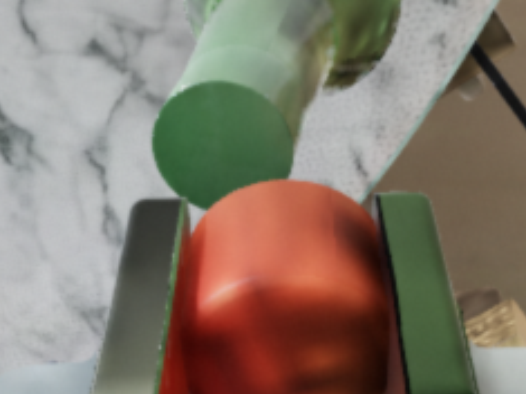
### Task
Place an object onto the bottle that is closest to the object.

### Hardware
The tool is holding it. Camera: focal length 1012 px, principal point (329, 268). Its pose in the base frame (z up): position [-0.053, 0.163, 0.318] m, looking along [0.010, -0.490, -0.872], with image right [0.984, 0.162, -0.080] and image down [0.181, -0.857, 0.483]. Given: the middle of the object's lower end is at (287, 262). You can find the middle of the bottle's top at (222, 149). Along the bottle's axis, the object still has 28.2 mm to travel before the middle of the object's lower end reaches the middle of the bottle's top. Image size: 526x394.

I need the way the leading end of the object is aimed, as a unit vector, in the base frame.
[-0.15, 0.14, -0.98]

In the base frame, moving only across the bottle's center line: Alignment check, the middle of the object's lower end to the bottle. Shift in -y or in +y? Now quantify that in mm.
+y, 0.8 mm

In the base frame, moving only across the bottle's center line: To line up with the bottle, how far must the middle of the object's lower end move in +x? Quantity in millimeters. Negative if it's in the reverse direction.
-13.2

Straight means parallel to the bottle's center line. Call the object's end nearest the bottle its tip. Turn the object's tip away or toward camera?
away

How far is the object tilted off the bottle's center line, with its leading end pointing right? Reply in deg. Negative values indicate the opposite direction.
-10

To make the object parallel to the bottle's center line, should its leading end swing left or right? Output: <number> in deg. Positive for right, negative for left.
+10
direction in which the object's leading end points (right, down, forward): [-0.05, -0.62, 0.78]
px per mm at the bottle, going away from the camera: 6.2
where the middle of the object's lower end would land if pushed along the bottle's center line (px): (309, 171)
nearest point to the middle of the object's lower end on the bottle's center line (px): (182, 237)
